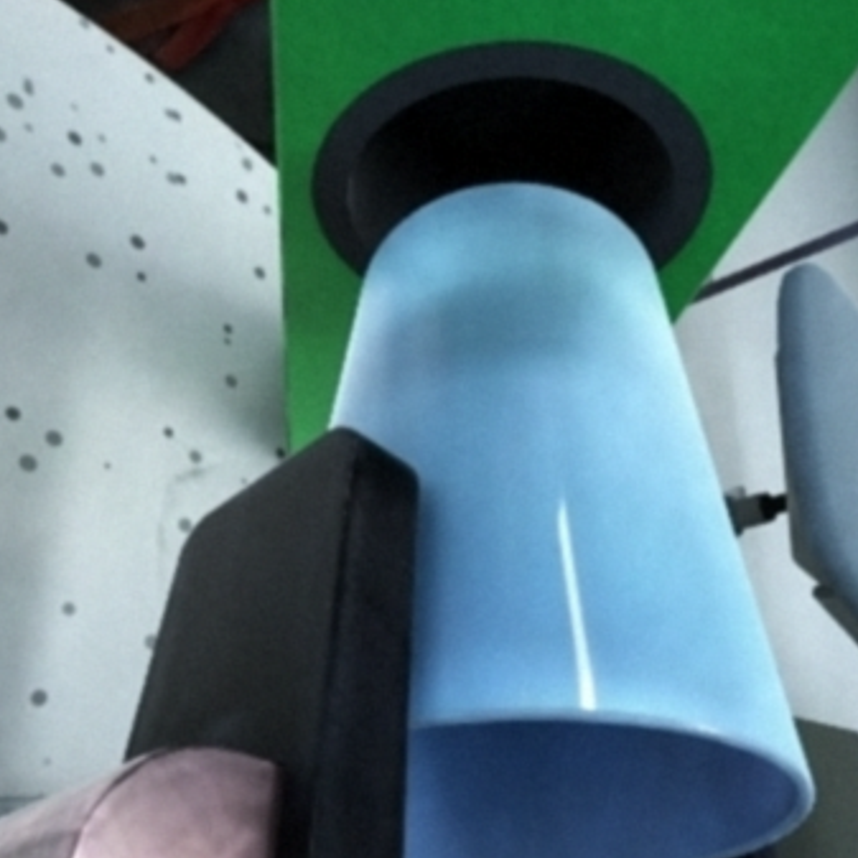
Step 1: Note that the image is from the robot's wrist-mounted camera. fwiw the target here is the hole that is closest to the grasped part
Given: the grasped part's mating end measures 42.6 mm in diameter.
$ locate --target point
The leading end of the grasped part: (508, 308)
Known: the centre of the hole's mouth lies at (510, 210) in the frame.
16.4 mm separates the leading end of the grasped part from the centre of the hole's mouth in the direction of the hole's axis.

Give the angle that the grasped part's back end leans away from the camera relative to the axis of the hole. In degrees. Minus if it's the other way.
-15
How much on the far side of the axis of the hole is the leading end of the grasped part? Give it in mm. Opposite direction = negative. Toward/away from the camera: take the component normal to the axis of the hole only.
-0.7
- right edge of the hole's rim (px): (673, 203)
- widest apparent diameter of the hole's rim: 327 px
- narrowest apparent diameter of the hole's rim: 226 px
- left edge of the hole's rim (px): (350, 217)
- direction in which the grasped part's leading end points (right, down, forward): [0.00, -0.82, 0.58]
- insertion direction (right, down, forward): [-0.01, -0.94, 0.35]
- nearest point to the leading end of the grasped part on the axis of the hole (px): (513, 311)
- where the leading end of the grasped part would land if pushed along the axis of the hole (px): (506, 206)
